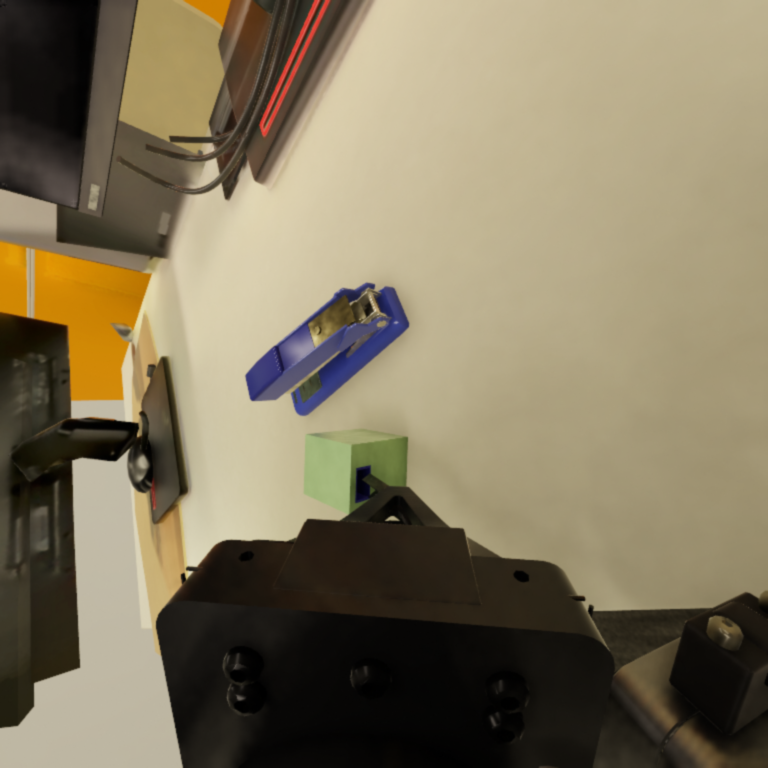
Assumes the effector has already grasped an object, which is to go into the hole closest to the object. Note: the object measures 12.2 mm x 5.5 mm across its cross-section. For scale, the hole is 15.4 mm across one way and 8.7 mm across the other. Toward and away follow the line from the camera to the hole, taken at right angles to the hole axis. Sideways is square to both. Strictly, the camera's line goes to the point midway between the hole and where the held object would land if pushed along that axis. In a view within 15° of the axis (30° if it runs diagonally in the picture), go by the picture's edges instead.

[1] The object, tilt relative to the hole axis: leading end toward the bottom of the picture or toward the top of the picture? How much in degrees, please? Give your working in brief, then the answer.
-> Leading end at (369, 485)
10 mm back along its center line: (381, 493)
If it were straight, that would be at (383, 490)
The difference has a component of 4.1 px toward the bottom of the picture
At about 2.13 px/mm, that's 4.1 / 2.13 = 1.9 mm
Its rear end leans asin(1.9 / 10) = 11° that way, so its leading end points toward the top of the picture
Final answer: 11 degrees up
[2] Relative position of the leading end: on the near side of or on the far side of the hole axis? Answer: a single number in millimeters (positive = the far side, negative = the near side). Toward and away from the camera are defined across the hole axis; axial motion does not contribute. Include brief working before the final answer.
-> Leading end at (369, 485), hole at (363, 483)
Gap along the axis ≈ 4.0 mm
Pushed straight in, it lands at (363, 483)
Its miss has a component of 0.4 px to the far side
Scale that way ≈ 1.35 px/mm
Offset = 0.4 / 1.35 = 0.3 mm
Final answer: 0.3
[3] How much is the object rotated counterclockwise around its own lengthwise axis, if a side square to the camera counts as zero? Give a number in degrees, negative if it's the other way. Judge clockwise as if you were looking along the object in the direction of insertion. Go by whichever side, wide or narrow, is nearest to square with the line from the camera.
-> -26
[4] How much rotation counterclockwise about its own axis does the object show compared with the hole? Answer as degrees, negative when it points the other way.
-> 29
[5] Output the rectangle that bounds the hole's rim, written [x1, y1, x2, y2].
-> [356, 467, 369, 500]
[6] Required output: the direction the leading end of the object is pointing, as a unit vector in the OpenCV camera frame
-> [-0.64, -0.19, 0.75]
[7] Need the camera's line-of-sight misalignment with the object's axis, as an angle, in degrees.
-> 47
